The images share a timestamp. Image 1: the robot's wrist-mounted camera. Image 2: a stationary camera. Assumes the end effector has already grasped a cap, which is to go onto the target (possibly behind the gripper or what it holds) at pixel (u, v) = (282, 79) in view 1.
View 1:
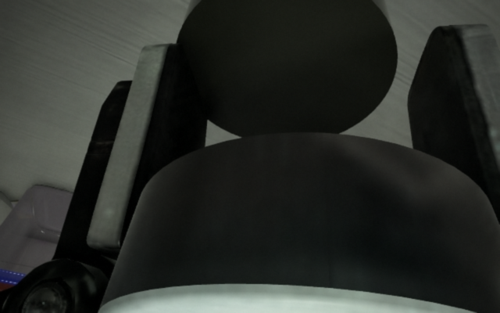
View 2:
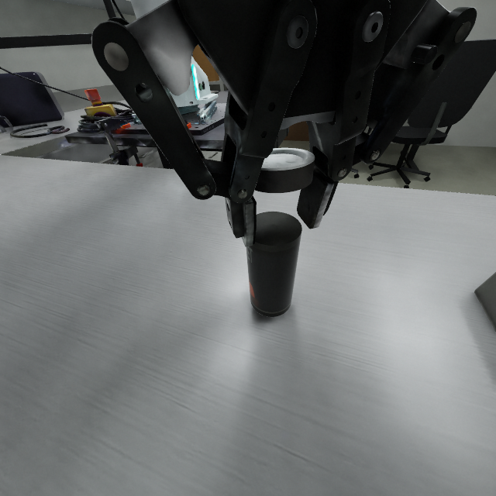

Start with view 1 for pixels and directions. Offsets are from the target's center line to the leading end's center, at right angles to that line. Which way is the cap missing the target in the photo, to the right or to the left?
It's missing it to the right.
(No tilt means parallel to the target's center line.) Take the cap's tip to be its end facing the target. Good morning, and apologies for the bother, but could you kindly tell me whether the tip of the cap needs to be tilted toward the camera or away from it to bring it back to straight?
Toward
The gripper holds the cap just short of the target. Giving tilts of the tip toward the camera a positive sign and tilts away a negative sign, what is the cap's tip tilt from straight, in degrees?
-4°
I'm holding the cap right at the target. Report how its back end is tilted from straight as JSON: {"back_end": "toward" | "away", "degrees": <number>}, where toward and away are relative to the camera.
{"back_end": "toward", "degrees": 4}
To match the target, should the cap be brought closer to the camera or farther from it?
Farther
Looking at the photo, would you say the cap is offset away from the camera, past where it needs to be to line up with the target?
No
